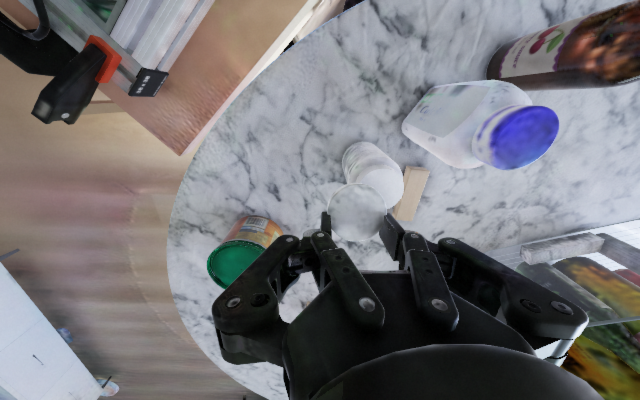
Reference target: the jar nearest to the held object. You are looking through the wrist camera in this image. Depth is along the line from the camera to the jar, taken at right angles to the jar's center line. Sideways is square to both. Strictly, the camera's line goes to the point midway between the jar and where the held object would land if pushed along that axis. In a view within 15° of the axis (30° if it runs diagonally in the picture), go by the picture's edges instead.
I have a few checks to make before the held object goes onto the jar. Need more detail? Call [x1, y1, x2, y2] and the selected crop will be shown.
[270, 100, 450, 280]
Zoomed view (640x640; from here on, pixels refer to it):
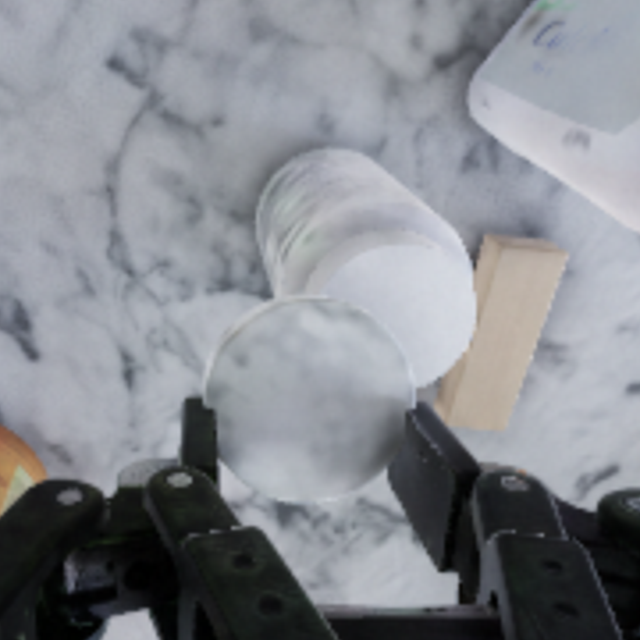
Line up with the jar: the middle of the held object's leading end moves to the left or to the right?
right
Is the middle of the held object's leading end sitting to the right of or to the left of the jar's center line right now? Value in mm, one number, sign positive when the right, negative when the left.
-27
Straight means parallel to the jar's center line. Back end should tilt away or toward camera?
away
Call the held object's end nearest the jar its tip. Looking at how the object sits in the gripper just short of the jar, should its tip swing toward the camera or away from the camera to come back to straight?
Its tip should swing 16° toward the camera.
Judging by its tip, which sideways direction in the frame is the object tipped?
Left
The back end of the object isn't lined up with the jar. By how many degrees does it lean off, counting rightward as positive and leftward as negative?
+9°
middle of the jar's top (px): (392, 322)
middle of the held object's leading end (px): (299, 391)
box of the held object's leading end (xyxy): [201, 294, 397, 485]
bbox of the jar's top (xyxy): [309, 243, 477, 394]
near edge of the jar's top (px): (363, 251)
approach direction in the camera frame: [0.01, -0.44, 0.90]
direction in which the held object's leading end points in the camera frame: [-0.01, -0.13, 0.99]
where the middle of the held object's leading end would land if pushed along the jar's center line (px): (292, 365)
